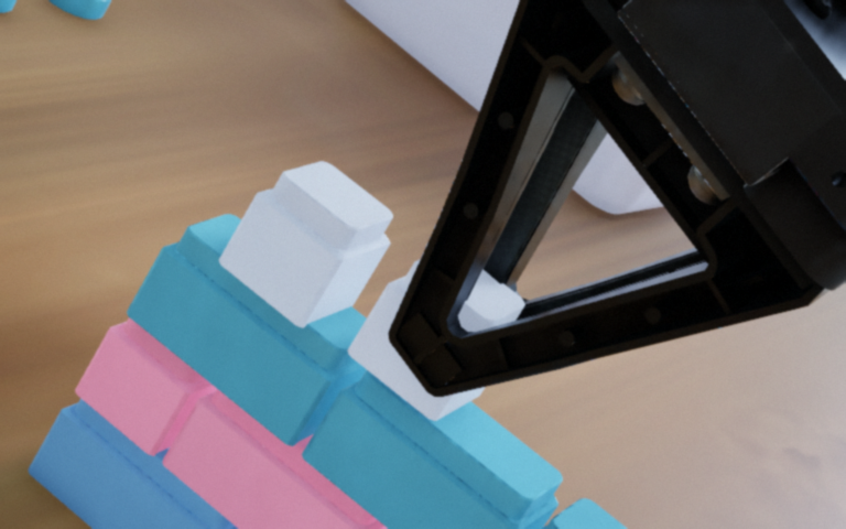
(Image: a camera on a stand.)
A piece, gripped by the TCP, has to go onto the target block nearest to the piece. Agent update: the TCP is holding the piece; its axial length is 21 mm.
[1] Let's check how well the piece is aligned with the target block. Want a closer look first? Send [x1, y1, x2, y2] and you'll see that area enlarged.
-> [190, 59, 660, 529]
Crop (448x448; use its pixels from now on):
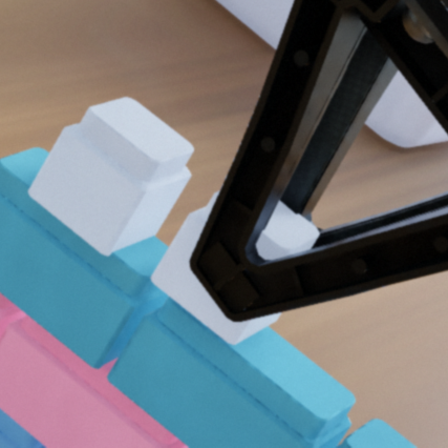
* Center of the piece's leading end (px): (213, 300)
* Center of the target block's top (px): (263, 347)
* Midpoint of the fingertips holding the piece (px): (241, 266)
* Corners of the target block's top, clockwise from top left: (164, 295), (206, 275), (360, 398), (323, 423)
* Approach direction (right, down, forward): [-0.48, 0.79, 0.39]
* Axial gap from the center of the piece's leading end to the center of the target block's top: 1.8 mm
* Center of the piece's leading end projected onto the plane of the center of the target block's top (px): (208, 308)

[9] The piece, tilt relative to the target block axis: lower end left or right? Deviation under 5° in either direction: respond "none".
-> none

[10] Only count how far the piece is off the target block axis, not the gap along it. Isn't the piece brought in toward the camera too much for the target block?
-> No

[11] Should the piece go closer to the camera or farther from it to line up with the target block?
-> Closer

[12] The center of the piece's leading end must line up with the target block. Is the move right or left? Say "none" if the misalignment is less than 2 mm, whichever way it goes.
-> Right

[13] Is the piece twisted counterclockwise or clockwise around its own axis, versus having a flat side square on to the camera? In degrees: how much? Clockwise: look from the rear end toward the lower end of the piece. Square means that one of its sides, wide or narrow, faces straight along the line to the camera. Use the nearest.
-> Clockwise, 14°
